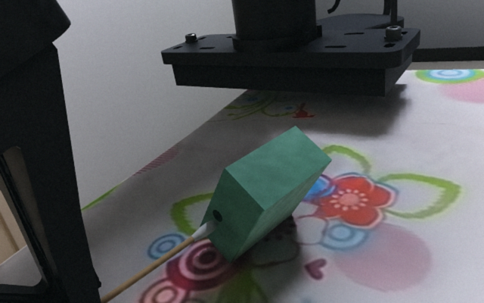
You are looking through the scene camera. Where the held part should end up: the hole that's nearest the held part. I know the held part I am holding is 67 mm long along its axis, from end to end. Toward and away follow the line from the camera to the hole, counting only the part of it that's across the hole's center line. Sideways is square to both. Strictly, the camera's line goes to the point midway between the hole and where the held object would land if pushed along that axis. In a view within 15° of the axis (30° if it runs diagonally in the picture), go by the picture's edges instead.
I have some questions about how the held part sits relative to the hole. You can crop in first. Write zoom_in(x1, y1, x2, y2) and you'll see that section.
zoom_in(160, 180, 260, 280)
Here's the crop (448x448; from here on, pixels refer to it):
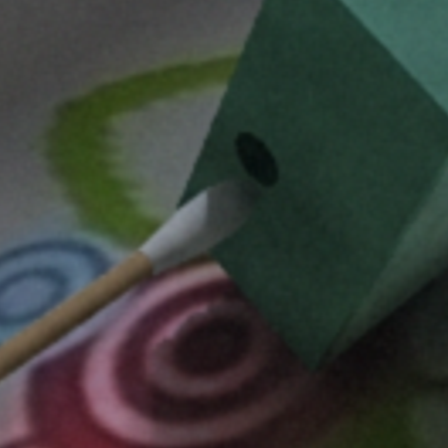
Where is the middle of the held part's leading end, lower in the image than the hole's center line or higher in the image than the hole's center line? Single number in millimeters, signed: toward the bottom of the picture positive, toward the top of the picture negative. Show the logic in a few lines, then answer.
Leading end at (254, 187), hole at (256, 159)
Gap along the axis ≈ 0.7 mm
Pushed straight in, it lands at (260, 182)
Its miss has a component of 21.6 px toward the bottom of the picture
Scale that way ≈ 12.08 px/mm
Offset = 21.6 / 12.08 = 1.8 mm
Answer: +1.8
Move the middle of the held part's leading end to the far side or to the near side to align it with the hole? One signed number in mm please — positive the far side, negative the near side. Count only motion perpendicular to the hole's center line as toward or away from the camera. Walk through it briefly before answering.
Leading end at (254, 187), hole at (256, 159)
Gap along the axis ≈ 0.7 mm
Pushed straight in, it lands at (260, 182)
Its miss has a component of 9.5 px to the far side
Scale that way ≈ 5.77 px/mm
Offset = 9.5 / 5.77 = 1.6 mm
Answer: -1.6
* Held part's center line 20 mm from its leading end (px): (65, 319)
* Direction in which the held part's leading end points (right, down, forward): [0.68, -0.39, 0.62]
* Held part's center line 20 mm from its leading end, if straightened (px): (63, 321)
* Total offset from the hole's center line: 2.4 mm
